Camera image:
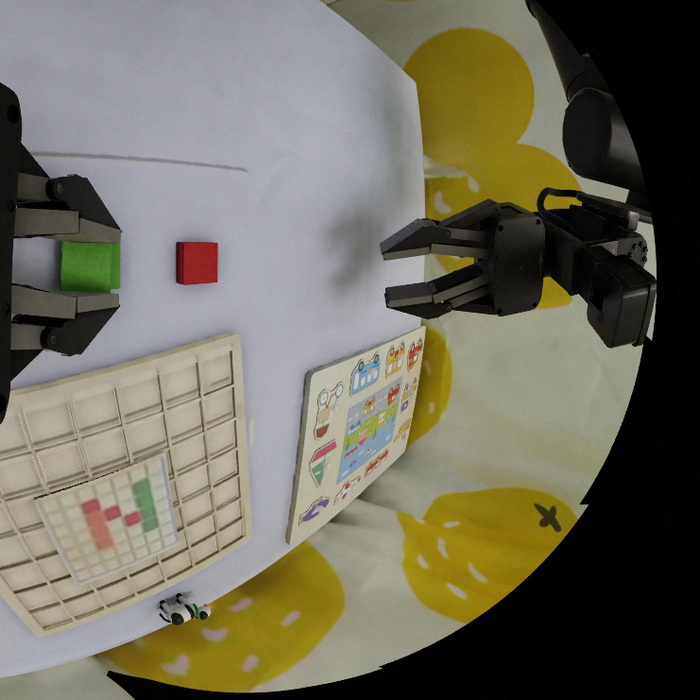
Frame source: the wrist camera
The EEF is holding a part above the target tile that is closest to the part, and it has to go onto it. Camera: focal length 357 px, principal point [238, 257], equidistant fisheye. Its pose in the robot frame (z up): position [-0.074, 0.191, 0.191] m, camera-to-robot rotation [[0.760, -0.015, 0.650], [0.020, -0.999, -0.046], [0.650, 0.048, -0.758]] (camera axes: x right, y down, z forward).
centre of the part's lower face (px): [85, 267]
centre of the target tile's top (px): [98, 265]
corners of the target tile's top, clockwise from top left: [74, 240], [120, 240], [120, 289], [75, 291]
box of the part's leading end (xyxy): [60, 240, 111, 293]
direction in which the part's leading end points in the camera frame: [-0.56, 0.04, 0.83]
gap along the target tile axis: 5.5 mm
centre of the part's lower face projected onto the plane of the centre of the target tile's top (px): [82, 266]
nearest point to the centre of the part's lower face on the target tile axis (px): [101, 266]
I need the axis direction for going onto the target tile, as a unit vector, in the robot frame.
[0.00, 0.00, -1.00]
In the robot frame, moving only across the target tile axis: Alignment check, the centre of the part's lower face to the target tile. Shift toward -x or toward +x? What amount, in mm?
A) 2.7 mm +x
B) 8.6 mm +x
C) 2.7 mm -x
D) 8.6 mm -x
B
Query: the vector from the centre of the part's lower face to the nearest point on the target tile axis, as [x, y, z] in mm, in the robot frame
[8.6, 0.3, 0.0]
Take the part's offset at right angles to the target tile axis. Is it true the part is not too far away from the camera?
Yes
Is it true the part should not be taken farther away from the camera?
No
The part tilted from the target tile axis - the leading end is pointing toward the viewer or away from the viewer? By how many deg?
away, 7.7 deg
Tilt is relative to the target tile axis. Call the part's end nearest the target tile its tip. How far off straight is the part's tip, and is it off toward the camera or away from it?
7.7°, away from the camera
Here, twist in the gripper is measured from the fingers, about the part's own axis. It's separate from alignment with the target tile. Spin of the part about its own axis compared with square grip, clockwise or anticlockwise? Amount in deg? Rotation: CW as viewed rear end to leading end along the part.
0.0 deg
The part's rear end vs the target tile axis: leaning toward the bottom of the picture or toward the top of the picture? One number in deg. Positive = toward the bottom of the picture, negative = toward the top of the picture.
-3.1
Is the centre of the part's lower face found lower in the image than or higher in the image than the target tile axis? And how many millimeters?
lower, 2.4 mm
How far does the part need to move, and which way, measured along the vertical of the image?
2.4 mm toward the top
